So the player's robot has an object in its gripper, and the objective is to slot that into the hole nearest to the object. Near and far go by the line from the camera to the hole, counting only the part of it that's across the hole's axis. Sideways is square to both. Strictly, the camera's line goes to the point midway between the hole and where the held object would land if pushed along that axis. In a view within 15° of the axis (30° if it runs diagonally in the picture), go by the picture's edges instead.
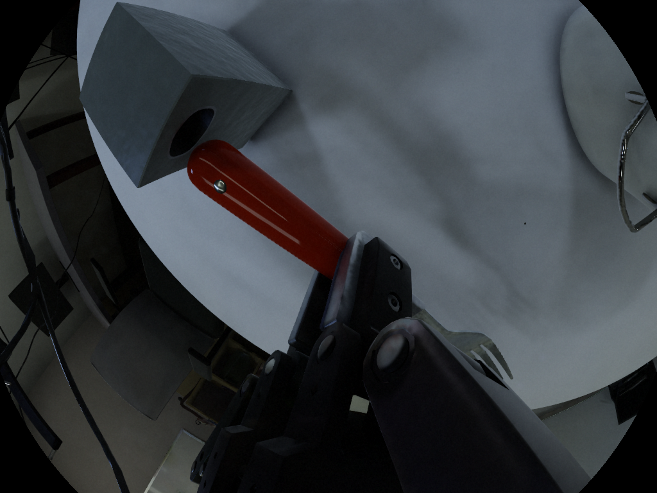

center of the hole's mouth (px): (191, 133)
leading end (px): (194, 152)
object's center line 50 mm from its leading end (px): (312, 238)
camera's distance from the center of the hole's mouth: 8.2 cm
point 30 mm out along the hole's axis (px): (252, 199)
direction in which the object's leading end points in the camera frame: [-0.78, -0.57, -0.26]
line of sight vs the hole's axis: 63°
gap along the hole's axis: 3.1 mm
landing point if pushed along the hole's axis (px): (188, 147)

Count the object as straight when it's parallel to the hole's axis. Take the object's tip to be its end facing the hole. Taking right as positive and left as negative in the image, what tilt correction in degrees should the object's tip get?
11°

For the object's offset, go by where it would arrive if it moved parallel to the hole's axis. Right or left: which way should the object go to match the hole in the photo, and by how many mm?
Right, 3.5 mm

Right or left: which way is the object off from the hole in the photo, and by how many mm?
Left, 3.5 mm

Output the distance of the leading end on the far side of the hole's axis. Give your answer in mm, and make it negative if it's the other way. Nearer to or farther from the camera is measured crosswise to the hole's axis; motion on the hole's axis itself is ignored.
6.9

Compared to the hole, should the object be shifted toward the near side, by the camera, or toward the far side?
Toward the near side, 6.9 mm.
